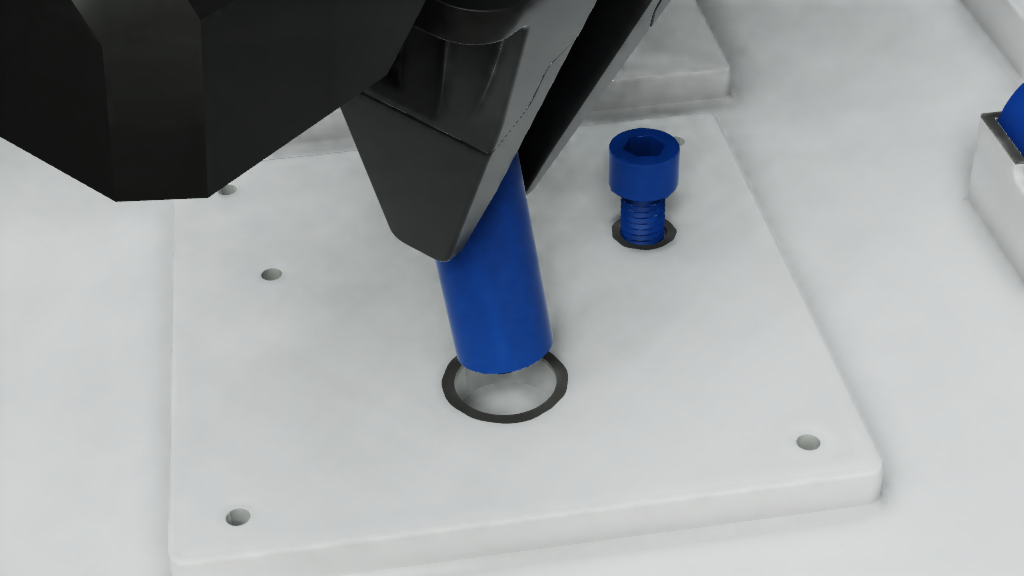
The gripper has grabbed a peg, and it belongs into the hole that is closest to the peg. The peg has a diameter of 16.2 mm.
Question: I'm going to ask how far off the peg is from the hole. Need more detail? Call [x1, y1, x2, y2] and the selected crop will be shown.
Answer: [370, 150, 640, 420]
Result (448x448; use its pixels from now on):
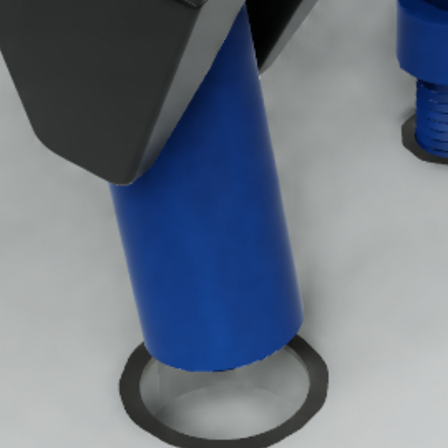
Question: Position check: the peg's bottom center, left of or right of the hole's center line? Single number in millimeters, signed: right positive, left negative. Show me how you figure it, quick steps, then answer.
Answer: Bottom at x=224, y=328, hole at x=224, y=382
Gap along the axis ≈ 7.1 mm
Pushed straight in, it lands at x=226, y=383
Its miss has a component of 2.1 px right
Scale that way ≈ 9.93 px/mm
Offset = 2.1 / 9.93 = 0.2 mm
Answer: +0.2
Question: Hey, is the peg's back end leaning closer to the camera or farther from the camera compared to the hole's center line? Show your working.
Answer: Bottom at x=224, y=328
20 mm back along its center line: x=188, y=155
If it were straight, that would be at x=217, y=165
The difference has a component of 13.9 px farther from the camera
At about 6.17 px/mm, that's 13.9 / 6.17 = 2.3 mm
Its back end leans asin(2.3 / 20) = 7° that way, so its bottom points closer to the camera
Answer: farther
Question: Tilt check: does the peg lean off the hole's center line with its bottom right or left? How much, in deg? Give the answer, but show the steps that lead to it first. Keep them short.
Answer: Bottom at x=224, y=328
20 mm back along its center line: x=188, y=155
If it were straight, that would be at x=217, y=165
The difference has a component of 28.9 px left
At about 10.51 px/mm, that's 28.9 / 10.51 = 2.7 mm
Its back end leans asin(2.7 / 20) = 8° that way, so its bottom points right
Answer: right, 8 deg
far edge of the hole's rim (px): x=222, y=328
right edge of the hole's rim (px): x=310, y=379
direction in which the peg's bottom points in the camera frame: [0.17, 0.84, 0.51]
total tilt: 10 deg
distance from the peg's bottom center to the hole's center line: 0.2 mm
